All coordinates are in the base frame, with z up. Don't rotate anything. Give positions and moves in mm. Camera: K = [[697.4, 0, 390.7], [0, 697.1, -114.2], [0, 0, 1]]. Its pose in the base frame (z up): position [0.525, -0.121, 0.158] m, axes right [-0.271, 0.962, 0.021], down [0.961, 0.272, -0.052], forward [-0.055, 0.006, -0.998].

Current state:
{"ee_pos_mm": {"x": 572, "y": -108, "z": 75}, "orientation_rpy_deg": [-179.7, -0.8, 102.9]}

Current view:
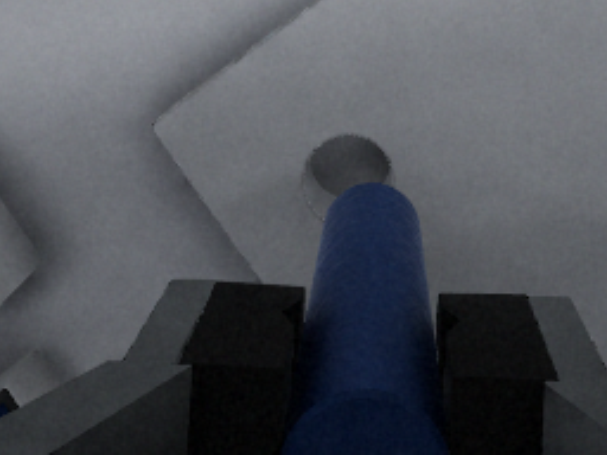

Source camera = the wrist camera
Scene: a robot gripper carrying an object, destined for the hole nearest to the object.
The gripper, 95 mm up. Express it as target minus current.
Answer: {"x": 0, "y": 0, "z": 95}
